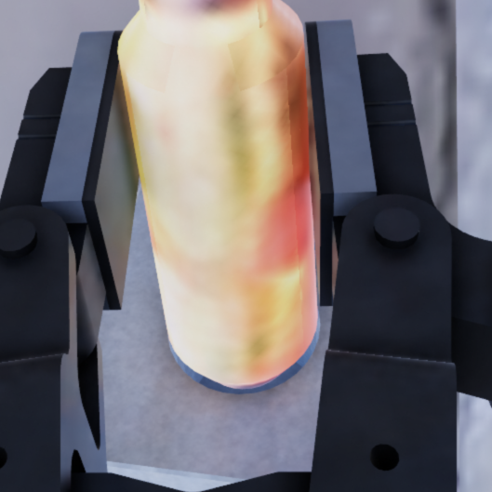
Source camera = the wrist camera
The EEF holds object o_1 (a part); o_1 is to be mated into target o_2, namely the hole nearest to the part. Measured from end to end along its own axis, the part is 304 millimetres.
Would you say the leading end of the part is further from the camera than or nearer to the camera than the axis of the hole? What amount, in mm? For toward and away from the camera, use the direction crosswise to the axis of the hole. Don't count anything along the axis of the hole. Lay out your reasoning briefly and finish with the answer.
Leading end at (245, 348), hole at (243, 324)
Gap along the axis ≈ 2.2 mm
Pushed straight in, it lands at (246, 354)
Its miss has a component of 30.6 px nearer to the camera
Scale that way ≈ 4.32 px/mm
Offset = 30.6 / 4.32 = 7.1 mm
Answer: 7.1 mm nearer
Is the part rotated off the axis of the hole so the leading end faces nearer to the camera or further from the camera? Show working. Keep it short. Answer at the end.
If it were straight, the part would be seen about 33° from end-on
It's seen about 37° from end-on
Its tail end leans 37 - 33 = 4° further from the camera, so its leading end points nearer to the camera
Answer: Nearer
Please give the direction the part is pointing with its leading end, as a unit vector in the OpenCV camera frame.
[0.10, 0.73, 0.68]
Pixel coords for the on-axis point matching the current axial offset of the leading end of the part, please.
(242, 317)
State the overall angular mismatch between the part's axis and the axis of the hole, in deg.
4
